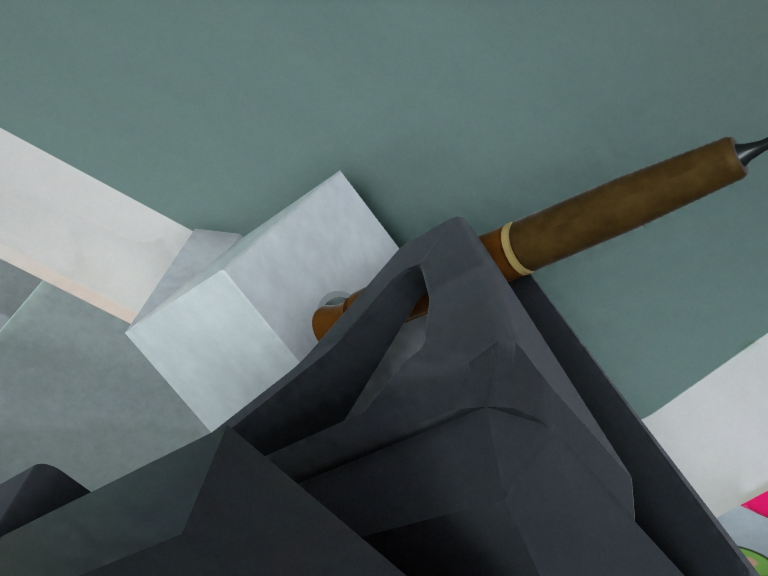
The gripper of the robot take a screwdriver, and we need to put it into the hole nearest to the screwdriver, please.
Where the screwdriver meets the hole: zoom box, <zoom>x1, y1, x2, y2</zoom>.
<zoom>230, 250, 390, 410</zoom>
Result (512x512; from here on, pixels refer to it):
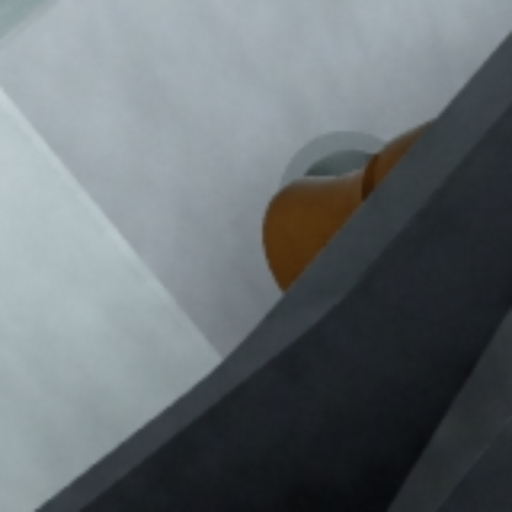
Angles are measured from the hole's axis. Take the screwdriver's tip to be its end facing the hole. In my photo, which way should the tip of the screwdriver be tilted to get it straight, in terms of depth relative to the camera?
Away from the camera
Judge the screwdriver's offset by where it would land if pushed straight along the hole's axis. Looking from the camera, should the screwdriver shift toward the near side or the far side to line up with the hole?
Far side
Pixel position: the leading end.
(311, 253)
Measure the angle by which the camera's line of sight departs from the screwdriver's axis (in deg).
48.2 degrees
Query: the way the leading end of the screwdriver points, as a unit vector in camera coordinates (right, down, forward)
[-0.73, 0.32, 0.60]
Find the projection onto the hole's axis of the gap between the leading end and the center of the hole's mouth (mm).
5 mm
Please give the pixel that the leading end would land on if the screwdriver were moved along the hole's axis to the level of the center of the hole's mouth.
(272, 270)
